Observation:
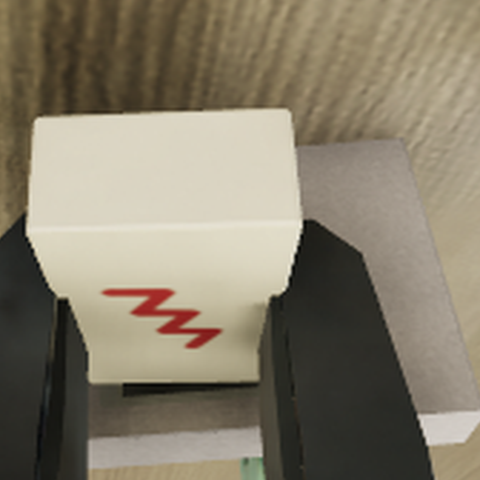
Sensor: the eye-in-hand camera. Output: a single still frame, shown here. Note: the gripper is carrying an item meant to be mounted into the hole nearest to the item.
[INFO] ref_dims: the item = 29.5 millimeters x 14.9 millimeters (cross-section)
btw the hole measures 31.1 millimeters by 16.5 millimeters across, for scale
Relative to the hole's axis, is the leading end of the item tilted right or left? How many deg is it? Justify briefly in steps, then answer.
Leading end at [174, 341]
50 mm back along its center line: [166, 210]
If it were straight, that would be at [163, 165]
The difference has a component of 2.7 px right
At about 8.28 px/mm, that's 2.7 / 8.28 = 0.3 mm
Its tail end leans asin(0.3 / 50) = 0° that way
Answer: 0 degrees
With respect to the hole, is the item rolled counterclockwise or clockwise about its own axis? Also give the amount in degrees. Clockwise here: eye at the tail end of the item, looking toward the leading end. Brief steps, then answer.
Across its leading end, its midline runs from [89, 342] to [260, 339]
Matched to the hole, that would run from [89, 347] to [260, 334]
So it's rolled about 3° clockwise
Answer: 3 degrees clockwise
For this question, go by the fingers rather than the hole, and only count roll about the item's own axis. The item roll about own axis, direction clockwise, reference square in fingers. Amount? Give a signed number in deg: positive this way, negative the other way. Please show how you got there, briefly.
Across its leading end, its midline runs from [89, 342] to [260, 339]
Square in the fingers, that would run from [89, 342] to [260, 340]
So it's rolled about 1° counterclockwise
Answer: -1
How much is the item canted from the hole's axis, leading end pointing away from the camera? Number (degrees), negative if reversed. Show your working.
Leading end at [174, 341]
50 mm back along its center line: [166, 210]
If it were straight, that would be at [163, 165]
The difference has a component of 42.4 px closer to the camera
At about 6.72 px/mm, that's 42.4 / 6.72 = 6.3 mm
Its tail end leans asin(6.3 / 50) = 7° that way, so its leading end points farther from the camera
Answer: 7
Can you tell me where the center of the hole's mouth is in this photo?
[205, 345]
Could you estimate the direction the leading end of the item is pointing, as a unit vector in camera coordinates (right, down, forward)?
[0.06, 0.45, 0.89]
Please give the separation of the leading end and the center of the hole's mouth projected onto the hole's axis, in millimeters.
2.0
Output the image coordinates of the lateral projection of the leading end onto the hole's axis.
[205, 340]
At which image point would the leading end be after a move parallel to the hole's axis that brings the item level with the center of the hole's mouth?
[175, 346]
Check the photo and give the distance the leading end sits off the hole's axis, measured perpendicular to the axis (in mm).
5.2
